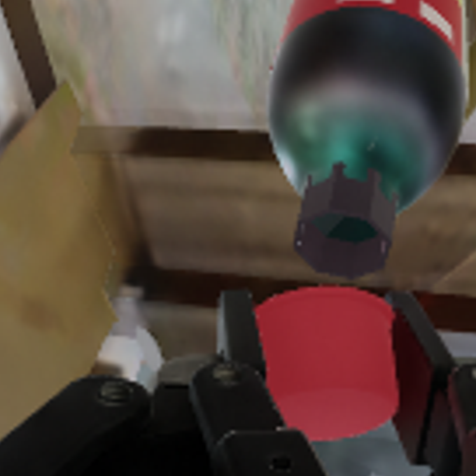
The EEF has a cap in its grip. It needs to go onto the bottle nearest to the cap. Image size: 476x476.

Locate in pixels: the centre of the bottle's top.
[341, 245]

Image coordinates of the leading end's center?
[319, 326]

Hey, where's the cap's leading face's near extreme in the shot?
[329, 284]

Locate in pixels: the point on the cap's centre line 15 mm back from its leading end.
[323, 389]

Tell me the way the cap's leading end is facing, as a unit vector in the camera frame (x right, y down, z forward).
[0.03, -0.82, 0.57]

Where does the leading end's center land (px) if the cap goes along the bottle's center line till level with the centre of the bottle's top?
[339, 216]

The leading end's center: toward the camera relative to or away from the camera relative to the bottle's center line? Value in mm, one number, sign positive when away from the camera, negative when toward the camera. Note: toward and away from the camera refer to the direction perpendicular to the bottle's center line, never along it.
-10.0

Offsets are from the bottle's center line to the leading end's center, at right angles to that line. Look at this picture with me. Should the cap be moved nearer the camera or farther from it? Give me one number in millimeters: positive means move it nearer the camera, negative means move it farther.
-10.0 mm

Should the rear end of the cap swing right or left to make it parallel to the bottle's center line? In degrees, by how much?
14° left

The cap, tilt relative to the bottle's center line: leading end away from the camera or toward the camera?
toward
